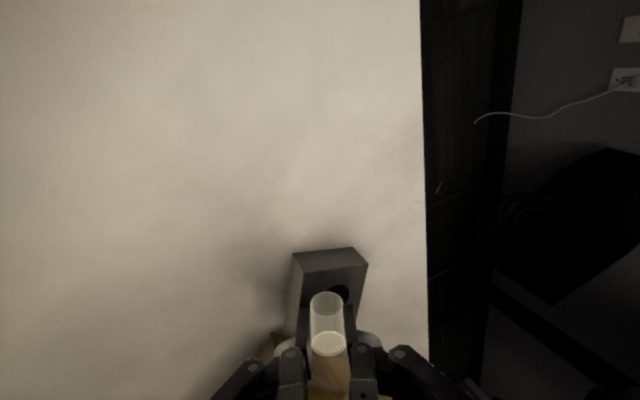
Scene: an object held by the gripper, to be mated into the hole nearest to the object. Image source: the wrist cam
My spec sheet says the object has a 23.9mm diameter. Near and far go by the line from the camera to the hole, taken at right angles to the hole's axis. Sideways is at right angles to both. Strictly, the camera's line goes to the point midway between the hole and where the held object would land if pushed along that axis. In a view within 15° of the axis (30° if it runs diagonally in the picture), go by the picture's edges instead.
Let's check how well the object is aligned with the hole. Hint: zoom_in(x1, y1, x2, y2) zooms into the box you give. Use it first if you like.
zoom_in(270, 250, 370, 350)
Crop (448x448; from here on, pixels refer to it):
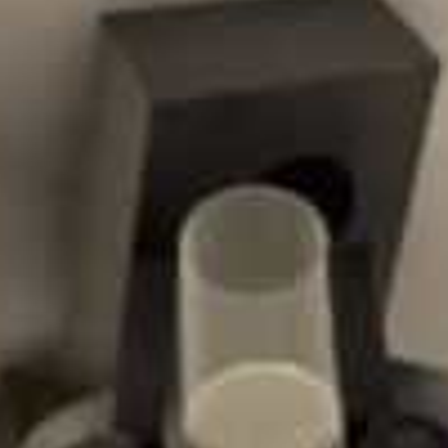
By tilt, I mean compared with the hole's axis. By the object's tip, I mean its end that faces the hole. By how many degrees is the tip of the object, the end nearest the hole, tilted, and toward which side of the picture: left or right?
20° to the right
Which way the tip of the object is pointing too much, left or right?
It points too much to the right.
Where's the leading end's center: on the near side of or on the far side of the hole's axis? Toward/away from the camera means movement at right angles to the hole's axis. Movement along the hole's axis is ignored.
Near side
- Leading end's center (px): (254, 243)
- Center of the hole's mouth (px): (290, 217)
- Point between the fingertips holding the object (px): (258, 313)
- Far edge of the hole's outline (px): (316, 259)
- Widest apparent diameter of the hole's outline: 150 px
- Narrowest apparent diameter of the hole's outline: 101 px
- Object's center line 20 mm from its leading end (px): (258, 345)
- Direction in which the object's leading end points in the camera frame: [-0.01, -0.41, 0.91]
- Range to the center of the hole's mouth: 22.3 cm
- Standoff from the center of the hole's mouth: 4.8 mm
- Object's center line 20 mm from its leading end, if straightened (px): (309, 336)
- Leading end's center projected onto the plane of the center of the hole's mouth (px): (242, 223)
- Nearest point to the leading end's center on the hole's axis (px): (302, 236)
